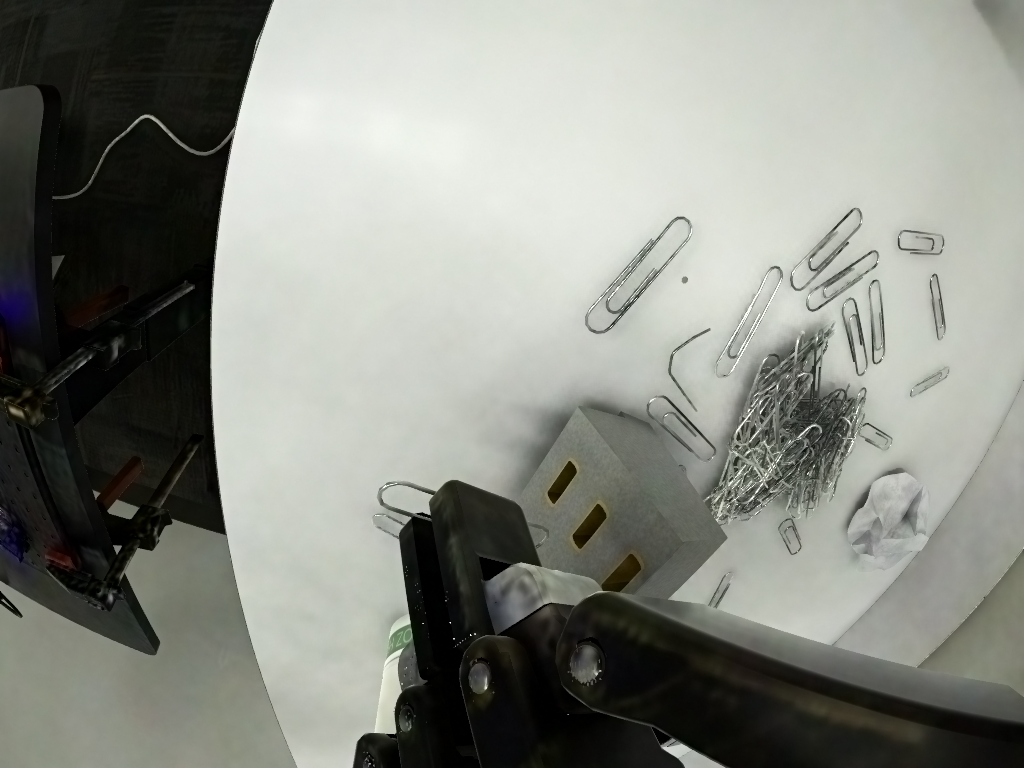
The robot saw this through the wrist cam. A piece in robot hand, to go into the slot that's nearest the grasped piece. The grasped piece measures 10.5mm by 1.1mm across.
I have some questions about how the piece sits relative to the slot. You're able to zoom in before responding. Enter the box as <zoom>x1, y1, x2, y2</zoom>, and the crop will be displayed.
<zoom>510, 480, 630, 600</zoom>
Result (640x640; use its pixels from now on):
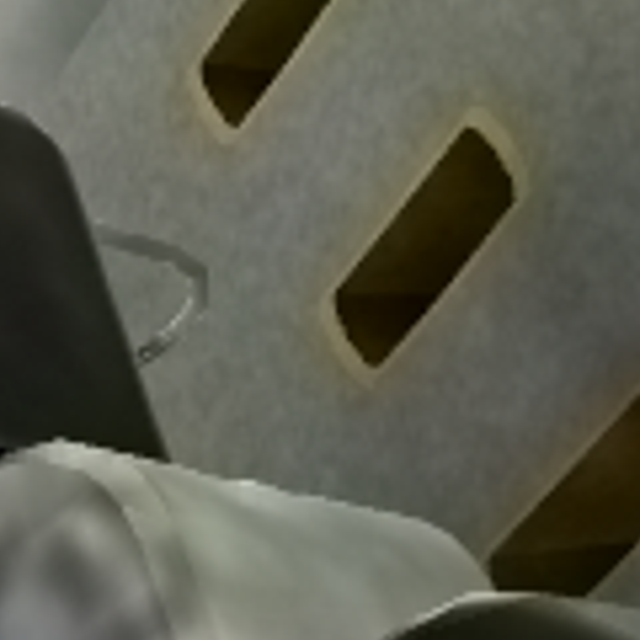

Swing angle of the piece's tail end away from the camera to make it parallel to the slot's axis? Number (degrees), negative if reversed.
+6

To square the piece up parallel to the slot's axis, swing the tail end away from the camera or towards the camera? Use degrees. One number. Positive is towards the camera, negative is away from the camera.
-6

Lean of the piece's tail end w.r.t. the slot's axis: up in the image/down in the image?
Up

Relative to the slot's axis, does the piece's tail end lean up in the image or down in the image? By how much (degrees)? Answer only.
Up, 10 degrees
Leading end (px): (185, 333)
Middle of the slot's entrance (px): (421, 250)
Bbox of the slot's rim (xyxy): [326, 116, 524, 379]
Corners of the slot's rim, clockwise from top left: (472, 116), (524, 193), (370, 379), (326, 302)
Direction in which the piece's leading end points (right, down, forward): [0.74, 0.41, 0.53]
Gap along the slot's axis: 15.9 mm
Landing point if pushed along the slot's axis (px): (413, 334)
